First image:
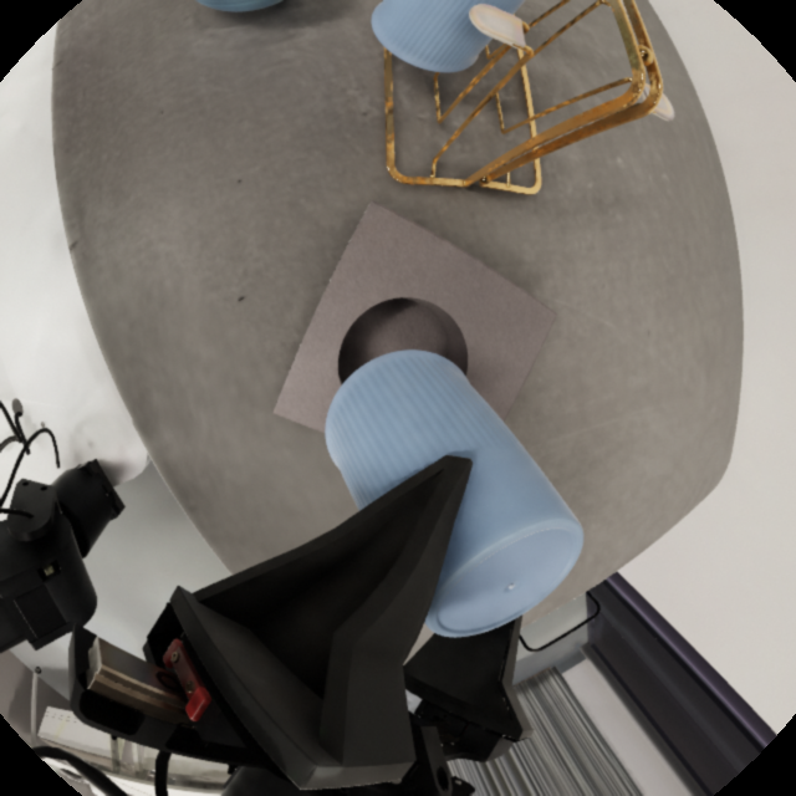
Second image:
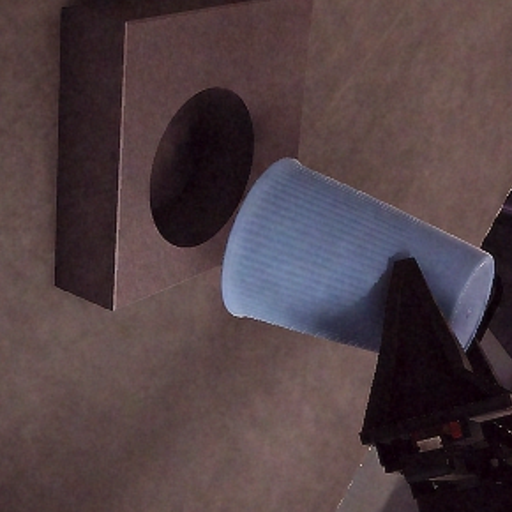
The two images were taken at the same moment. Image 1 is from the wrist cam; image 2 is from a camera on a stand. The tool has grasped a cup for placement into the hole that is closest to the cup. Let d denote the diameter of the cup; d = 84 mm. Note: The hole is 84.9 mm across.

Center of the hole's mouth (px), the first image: (405, 365)
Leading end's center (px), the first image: (403, 425)
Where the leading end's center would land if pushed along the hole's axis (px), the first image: (388, 402)
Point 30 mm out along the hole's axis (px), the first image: (419, 376)
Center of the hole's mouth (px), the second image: (204, 168)
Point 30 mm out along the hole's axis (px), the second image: (250, 183)
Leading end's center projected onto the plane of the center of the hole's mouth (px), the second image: (201, 216)
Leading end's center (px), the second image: (264, 237)
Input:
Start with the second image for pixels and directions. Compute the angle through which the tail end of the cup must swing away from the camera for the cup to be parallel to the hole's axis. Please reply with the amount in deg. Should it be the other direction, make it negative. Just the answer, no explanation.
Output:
-8
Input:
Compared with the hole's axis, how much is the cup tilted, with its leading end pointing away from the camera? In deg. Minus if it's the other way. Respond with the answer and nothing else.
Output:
-8
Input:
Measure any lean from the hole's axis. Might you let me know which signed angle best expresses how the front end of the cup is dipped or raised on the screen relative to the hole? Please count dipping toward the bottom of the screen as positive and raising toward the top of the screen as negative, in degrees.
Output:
-2°
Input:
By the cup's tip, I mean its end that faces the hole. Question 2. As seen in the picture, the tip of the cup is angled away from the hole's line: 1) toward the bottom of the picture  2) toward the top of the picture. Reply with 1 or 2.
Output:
2
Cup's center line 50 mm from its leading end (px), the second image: (354, 270)
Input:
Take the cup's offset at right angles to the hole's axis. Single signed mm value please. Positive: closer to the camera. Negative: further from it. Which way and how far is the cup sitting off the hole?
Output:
-11.3
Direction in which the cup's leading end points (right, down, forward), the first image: [-0.29, -0.40, 0.87]
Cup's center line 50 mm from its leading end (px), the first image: (440, 481)
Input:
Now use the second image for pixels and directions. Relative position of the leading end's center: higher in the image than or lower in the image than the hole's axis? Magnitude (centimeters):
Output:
Lower, 2.38 cm
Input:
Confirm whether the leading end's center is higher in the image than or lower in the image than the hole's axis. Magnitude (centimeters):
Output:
Lower, 2.38 cm
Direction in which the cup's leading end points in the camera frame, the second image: [-0.81, -0.33, 0.49]
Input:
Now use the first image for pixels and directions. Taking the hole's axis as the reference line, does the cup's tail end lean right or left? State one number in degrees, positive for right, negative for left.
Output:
4
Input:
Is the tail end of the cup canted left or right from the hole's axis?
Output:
Right
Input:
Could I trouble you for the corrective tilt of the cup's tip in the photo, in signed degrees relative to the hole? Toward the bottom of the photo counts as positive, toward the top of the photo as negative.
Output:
+7°
